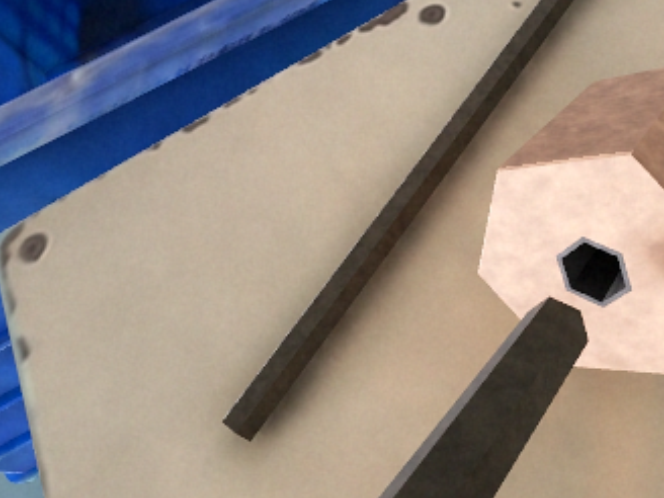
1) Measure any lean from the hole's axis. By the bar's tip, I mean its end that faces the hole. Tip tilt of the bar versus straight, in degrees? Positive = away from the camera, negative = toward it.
+5°
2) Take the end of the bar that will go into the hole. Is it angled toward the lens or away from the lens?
Away from the lens
